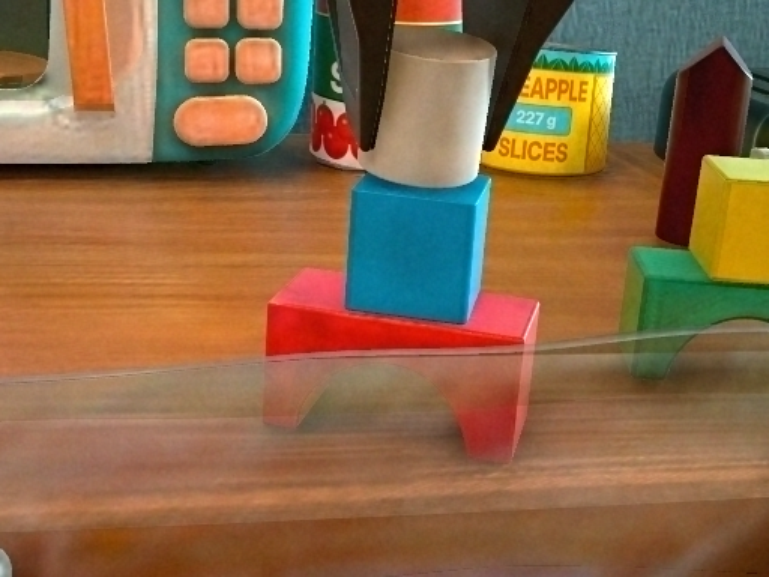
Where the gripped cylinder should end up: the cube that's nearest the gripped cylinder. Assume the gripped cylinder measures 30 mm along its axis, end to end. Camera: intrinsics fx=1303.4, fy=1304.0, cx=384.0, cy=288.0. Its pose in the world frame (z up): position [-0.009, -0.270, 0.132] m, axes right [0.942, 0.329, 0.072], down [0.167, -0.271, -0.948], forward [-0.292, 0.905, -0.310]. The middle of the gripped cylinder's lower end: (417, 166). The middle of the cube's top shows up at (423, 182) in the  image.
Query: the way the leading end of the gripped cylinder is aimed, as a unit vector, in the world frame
[-0.09, 0.11, -0.99]

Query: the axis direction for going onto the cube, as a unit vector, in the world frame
[0.00, 0.00, -1.00]

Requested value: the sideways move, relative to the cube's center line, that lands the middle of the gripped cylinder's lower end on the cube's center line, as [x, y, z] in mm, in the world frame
[2.5, -2.4, 0.0]

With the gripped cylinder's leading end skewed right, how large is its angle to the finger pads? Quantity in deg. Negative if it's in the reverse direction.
0

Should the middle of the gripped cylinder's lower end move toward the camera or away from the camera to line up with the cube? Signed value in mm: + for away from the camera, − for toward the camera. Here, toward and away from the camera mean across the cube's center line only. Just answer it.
-3.0

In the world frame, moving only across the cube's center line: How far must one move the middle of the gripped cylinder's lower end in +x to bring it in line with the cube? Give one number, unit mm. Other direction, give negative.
+2.5

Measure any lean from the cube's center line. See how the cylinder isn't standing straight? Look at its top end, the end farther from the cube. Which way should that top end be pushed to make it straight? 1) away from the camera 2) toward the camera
1

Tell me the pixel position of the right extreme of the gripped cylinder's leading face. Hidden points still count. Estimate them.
(477, 174)

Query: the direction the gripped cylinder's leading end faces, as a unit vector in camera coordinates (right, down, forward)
[-0.12, 0.90, 0.43]

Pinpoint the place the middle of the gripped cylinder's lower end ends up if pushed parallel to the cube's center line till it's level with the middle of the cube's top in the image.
(416, 178)

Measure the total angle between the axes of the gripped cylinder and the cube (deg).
8°
